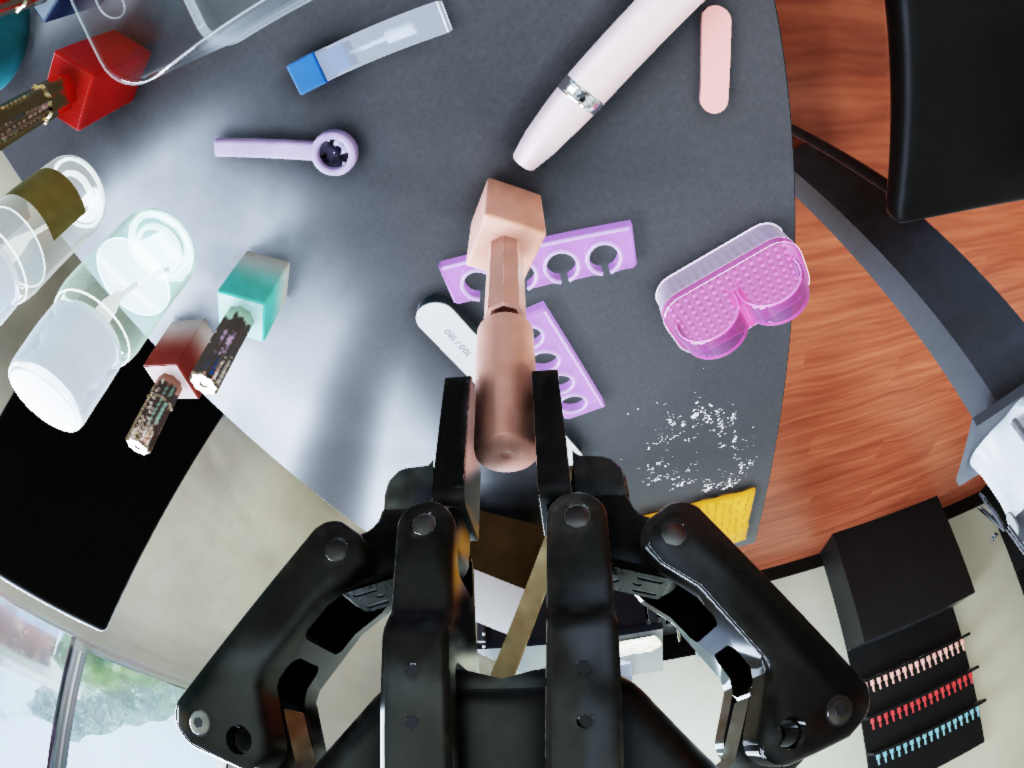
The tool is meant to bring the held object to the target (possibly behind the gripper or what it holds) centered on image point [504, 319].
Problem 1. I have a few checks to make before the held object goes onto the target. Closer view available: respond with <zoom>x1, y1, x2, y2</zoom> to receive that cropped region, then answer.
<zoom>430, 250, 640, 460</zoom>
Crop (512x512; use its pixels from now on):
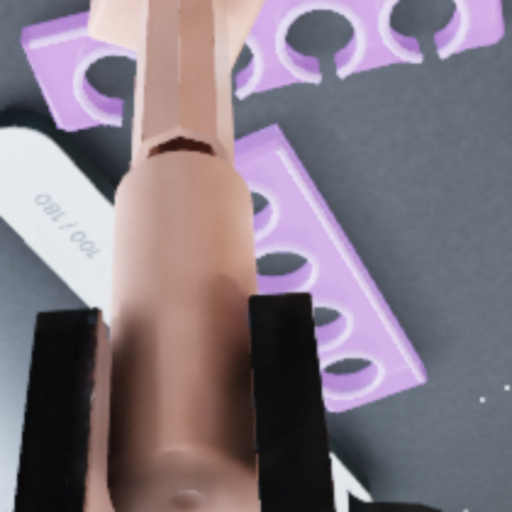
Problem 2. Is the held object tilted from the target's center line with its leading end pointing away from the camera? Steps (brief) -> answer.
Leading end at [183, 205]
30 mm back along its center line: [185, 376]
If it were straight, that would be at [183, 381]
The difference has a component of 4.7 px towards the camera
At about 5.79 px/mm, that's 4.7 / 5.79 = 0.8 mm
Its back end leans asin(0.8 / 30) = 2° that way, so its leading end points away from the camera
Answer: Yes
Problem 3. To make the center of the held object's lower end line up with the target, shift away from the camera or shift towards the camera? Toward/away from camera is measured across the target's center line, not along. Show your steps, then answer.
Leading end at [183, 205], target at [182, 168]
Gap along the axis ≈ 4.8 mm
Pushed straight on, it lands at [183, 182]
Its miss has a component of 13.7 px away from the camera
Scale that way ≈ 5.8 px/mm
Offset = 13.7 / 5.8 = 2.4 mm
Answer: Towards
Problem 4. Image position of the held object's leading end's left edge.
[114, 206]
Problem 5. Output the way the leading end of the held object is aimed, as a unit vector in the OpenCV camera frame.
[-0.02, -0.71, 0.70]
